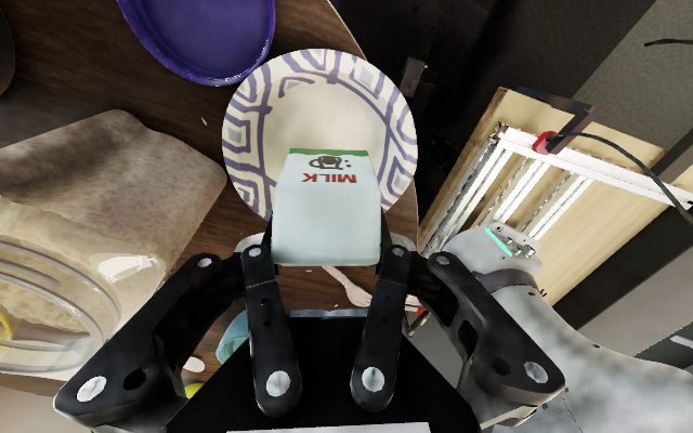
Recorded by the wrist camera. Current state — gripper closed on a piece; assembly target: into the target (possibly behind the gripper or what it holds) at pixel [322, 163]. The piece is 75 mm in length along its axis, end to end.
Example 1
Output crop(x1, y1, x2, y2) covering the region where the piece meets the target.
crop(150, 0, 500, 350)
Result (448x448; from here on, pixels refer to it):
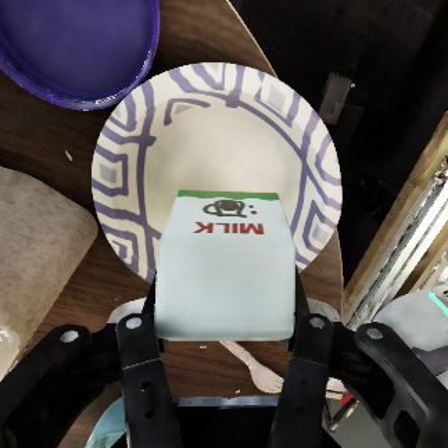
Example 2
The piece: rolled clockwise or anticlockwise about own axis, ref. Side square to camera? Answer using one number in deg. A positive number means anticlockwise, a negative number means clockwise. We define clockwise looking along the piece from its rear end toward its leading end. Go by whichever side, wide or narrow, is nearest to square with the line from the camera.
-1
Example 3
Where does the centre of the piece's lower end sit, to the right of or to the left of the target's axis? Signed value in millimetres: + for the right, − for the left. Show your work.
Leading end at (228, 234), target at (220, 209)
Gap along the axis ≈ 29.7 mm
Pushed straight in, it lands at (228, 211)
Its miss has a component of 8.1 px to the right
Scale that way ≈ 1.62 px/mm
Offset = 8.1 / 1.62 = 5.0 mm
Final answer: 5.0
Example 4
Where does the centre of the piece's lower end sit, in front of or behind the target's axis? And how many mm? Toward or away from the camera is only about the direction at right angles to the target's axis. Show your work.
Leading end at (228, 234), target at (220, 209)
Gap along the axis ≈ 29.7 mm
Pushed straight in, it lands at (228, 211)
Its miss has a component of 2.0 px away from the viewer
Scale that way ≈ 1.51 px/mm
Offset = 2.0 / 1.51 = 1.3 mm
Final answer: Behind, 1.3 mm
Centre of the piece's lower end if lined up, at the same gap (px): (218, 231)
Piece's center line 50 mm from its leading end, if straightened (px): (227, 289)
